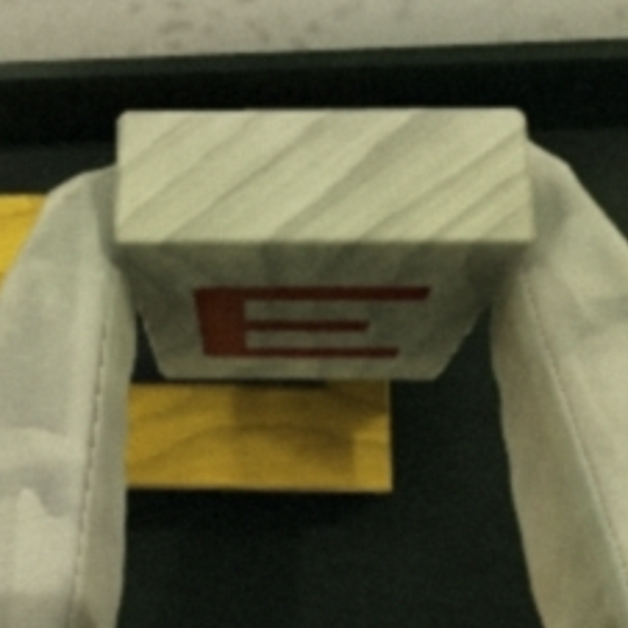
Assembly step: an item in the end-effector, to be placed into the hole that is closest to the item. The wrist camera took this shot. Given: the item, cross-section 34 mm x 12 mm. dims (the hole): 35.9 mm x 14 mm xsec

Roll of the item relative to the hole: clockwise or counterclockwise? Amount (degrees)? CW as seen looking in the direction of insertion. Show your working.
Across its leading end, its midline runs from (161, 332) to (436, 332)
Matched to the hole, that would run from (162, 329) to (436, 334)
So it's rolled about 1° counterclockwise
Final answer: counterclockwise, 1°

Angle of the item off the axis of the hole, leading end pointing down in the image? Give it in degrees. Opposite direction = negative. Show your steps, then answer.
Leading end at (298, 332)
50 mm back along its center line: (317, 198)
If it were straight, that would be at (252, 245)
The difference has a component of 45.8 px up in the image
At about 11.29 px/mm, that's 45.8 / 11.29 = 4.1 mm
Its tail end leans asin(4.1 / 50) = 5° that way, so its leading end points down in the image
Final answer: 5

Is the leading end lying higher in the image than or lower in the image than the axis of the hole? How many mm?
lower, 1.9 mm

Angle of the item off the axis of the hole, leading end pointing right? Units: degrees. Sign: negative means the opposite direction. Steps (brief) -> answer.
Leading end at (298, 332)
50 mm back along its center line: (317, 198)
If it were straight, that would be at (252, 245)
The difference has a component of 65.9 px right
At about 11.62 px/mm, that's 65.9 / 11.62 = 5.7 mm
Its tail end leans asin(5.7 / 50) = 7° that way, so its leading end points left
Final answer: -7
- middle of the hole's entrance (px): (192, 333)
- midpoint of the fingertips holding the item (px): (311, 216)
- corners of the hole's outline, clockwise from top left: (65, 282), (326, 279), (327, 387), (60, 386)
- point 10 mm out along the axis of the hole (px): (180, 321)

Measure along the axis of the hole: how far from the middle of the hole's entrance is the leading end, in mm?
Hard to tell when looking along the axis: probably 0 to 14 mm. A look from the side would settle it.
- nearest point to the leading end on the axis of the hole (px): (178, 320)
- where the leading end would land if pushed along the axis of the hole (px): (304, 344)
